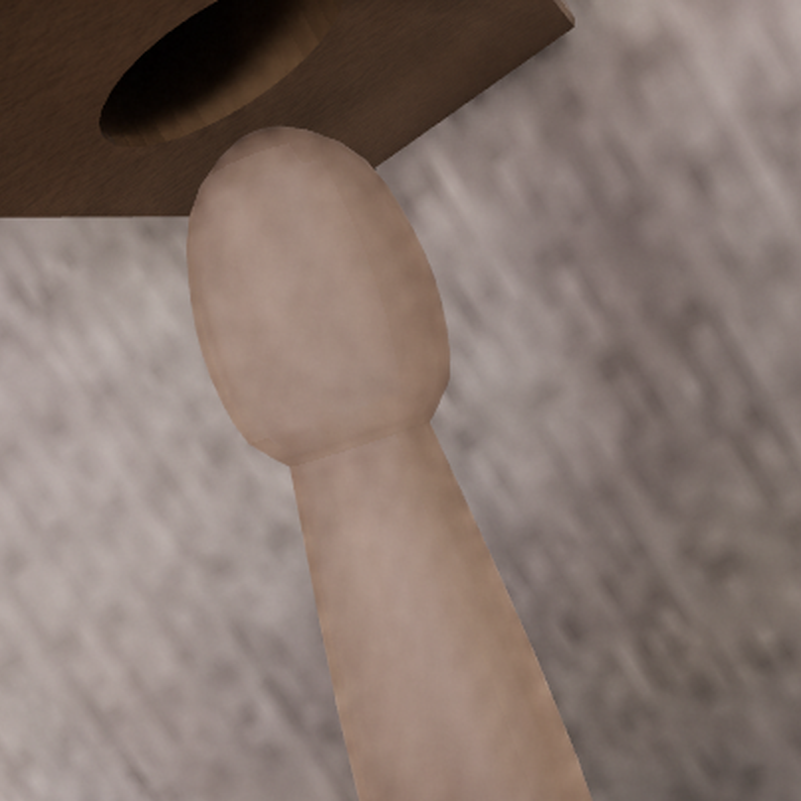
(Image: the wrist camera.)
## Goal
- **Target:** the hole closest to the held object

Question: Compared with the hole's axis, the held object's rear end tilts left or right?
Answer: left
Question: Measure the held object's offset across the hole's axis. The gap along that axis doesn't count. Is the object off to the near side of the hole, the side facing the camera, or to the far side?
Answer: far
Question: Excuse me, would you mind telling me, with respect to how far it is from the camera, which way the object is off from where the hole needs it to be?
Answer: Too far from the camera
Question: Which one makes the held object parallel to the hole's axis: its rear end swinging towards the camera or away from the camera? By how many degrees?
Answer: away, 0.4 deg
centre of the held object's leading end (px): (261, 137)
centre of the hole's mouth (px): (223, 65)
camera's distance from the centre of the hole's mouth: 6.3 cm
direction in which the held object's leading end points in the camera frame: [-0.30, -0.94, -0.15]
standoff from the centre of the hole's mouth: 3.7 mm
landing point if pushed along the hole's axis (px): (226, 76)
